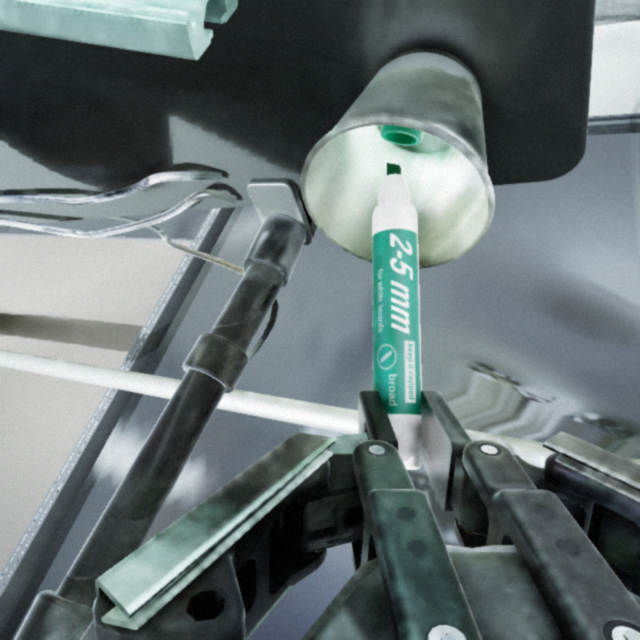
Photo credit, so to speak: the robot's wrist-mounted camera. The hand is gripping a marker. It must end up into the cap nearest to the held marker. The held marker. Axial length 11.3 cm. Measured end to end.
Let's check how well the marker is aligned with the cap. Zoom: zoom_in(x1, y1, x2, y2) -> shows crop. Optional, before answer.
zoom_in(350, 100, 490, 240)
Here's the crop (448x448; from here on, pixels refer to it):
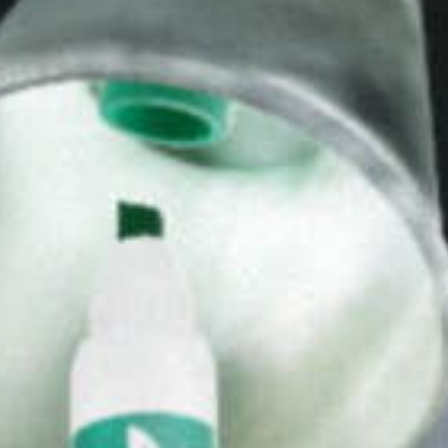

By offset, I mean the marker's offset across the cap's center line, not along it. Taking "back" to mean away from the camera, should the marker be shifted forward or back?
back

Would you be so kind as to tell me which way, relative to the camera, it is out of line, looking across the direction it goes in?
Toward the camera

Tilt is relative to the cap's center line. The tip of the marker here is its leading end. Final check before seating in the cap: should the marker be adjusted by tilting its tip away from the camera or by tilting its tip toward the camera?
It should be adjusted by tilting its tip 15° toward the camera.

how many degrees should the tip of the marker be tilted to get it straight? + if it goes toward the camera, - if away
+15°

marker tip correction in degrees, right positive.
12

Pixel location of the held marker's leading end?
(134, 202)

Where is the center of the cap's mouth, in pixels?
(162, 123)

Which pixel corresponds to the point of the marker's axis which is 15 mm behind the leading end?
(136, 316)

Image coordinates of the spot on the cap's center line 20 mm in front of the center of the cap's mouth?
(128, 284)

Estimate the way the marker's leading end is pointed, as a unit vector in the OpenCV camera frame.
[0.02, -0.98, 0.22]

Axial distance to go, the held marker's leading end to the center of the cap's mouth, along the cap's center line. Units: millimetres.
11.4 mm

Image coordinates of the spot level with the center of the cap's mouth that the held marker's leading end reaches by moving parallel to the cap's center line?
(154, 108)

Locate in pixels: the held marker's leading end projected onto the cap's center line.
(142, 214)

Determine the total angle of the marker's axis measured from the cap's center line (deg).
19
